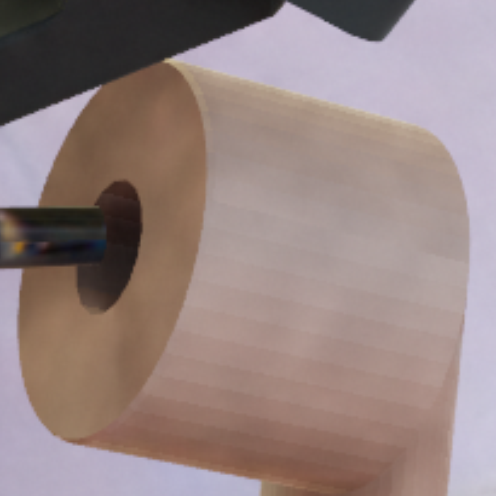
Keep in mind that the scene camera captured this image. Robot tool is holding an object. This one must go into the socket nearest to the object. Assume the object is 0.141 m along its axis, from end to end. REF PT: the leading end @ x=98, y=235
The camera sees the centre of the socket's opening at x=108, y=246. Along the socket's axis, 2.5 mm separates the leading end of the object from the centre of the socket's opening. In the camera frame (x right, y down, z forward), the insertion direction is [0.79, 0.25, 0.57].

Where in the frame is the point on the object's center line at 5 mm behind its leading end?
x=46, y=236

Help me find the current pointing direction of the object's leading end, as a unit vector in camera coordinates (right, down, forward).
[0.89, 0.02, 0.45]

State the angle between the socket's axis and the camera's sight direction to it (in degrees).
65°

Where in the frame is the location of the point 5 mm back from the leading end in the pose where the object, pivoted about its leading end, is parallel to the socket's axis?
x=50, y=224

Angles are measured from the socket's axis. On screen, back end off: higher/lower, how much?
Lower, 13°

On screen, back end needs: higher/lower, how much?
Higher, 13°

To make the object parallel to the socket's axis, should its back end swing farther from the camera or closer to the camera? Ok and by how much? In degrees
closer, 9°

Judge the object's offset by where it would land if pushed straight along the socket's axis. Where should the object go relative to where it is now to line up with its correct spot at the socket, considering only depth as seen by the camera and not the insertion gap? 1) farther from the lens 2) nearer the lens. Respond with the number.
1
